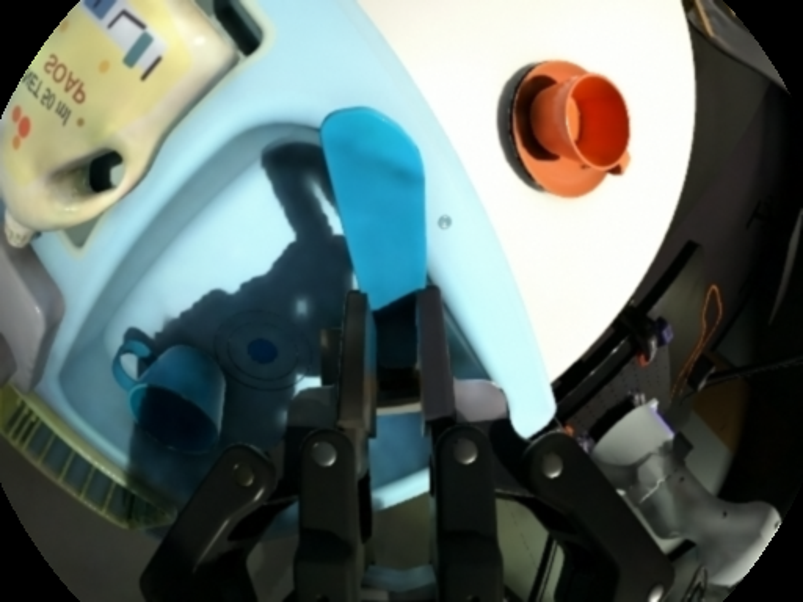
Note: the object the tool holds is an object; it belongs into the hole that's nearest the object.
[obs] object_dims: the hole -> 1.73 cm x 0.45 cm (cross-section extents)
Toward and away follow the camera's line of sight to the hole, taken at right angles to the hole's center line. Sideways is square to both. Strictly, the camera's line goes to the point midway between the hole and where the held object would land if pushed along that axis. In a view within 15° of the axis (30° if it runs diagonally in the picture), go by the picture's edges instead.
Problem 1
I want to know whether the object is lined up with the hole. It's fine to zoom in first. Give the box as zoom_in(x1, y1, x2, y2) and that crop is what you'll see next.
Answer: zoom_in(330, 270, 490, 430)
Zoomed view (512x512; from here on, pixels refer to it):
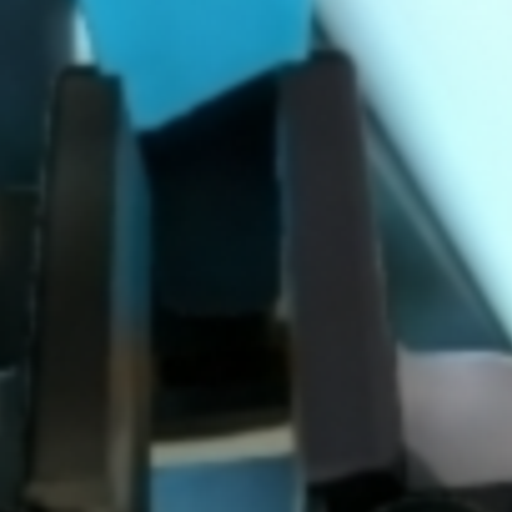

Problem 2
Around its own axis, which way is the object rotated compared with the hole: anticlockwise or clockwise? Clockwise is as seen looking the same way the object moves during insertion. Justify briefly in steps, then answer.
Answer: Across its leading end, its midline runs from (182, 309) to (265, 304)
Matched to the hole, that would run from (182, 313) to (264, 301)
So it's rolled about 5° clockwise
Final answer: clockwise

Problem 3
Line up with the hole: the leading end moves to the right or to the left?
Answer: right

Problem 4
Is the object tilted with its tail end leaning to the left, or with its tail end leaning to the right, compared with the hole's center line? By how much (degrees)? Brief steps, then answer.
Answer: Leading end at (223, 307)
50 mm back along its center line: (191, 97)
If it were straight, that would be at (314, 109)
The difference has a component of 115.2 px to the left
At about 11.31 px/mm, that's 115.2 / 11.31 = 10.2 mm
Its tail end leans asin(10.2 / 50) = 12° that way, so its leading end points to the right
Final answer: left, 12°

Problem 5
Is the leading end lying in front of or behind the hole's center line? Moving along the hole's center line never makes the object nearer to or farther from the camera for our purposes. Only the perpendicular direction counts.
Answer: behind

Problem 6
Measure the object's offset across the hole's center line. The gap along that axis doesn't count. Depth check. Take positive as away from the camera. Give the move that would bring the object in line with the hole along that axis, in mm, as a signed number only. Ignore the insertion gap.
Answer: -6.8

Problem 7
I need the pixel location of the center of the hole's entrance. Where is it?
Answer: (223, 367)

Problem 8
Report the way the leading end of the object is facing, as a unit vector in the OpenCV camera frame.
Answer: [0.05, 0.56, 0.83]

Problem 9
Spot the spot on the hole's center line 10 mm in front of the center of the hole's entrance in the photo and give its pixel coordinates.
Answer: (236, 344)

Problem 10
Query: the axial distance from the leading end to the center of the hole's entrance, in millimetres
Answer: 2.4 mm

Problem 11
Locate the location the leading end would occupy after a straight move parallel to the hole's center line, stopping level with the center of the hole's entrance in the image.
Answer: (220, 313)
